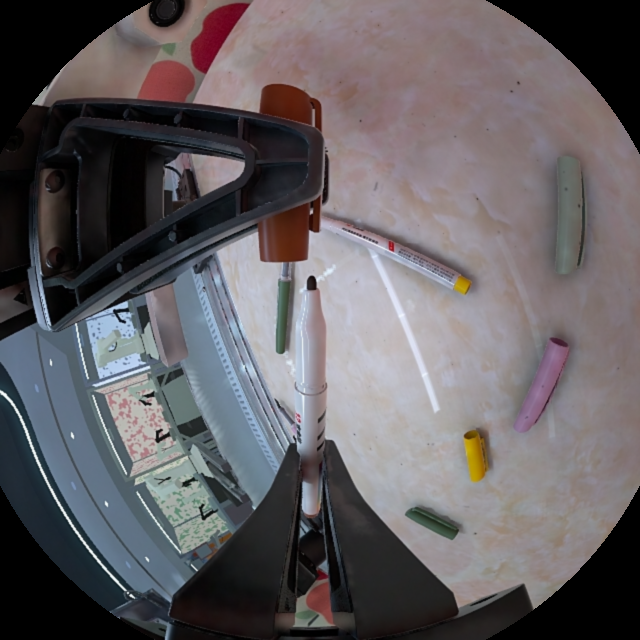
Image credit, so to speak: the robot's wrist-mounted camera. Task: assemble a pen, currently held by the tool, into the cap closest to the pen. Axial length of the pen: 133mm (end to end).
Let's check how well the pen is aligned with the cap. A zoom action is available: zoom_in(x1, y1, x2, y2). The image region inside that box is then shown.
zoom_in(240, 230, 390, 380)
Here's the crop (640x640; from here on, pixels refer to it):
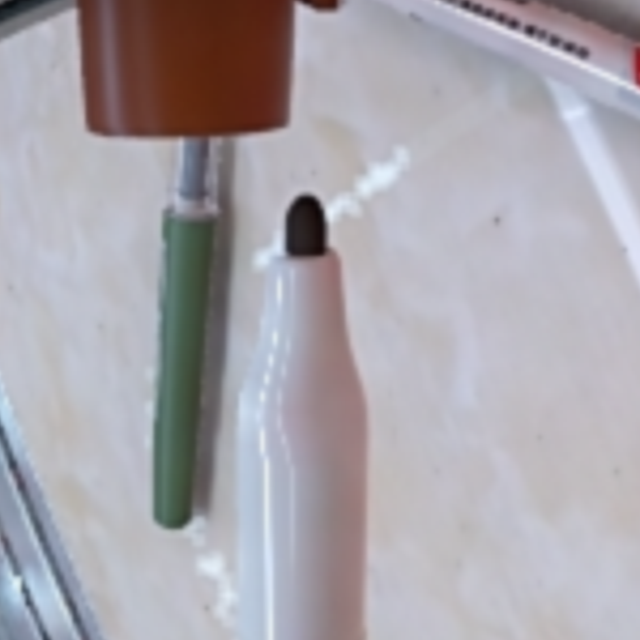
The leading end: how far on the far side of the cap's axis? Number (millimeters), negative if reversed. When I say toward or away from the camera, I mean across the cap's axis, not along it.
3
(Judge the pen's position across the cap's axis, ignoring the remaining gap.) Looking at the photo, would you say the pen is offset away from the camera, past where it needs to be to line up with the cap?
Yes
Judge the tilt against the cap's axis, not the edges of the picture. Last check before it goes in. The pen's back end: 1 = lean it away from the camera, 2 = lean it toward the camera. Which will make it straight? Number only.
2
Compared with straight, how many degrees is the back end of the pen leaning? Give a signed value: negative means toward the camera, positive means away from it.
+5°
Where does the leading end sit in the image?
(306, 193)
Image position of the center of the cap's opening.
(188, 127)
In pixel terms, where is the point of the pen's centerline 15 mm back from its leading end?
(303, 433)
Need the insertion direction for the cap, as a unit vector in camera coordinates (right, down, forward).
[0.01, -0.94, -0.34]
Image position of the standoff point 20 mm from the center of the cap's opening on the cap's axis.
(199, 479)
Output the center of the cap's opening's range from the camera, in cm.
5.6 cm
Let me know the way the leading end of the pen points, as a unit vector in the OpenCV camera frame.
[0.02, -0.91, -0.41]
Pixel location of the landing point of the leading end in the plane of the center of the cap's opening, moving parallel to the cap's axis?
(306, 120)
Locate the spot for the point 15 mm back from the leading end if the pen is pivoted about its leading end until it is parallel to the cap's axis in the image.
(306, 441)
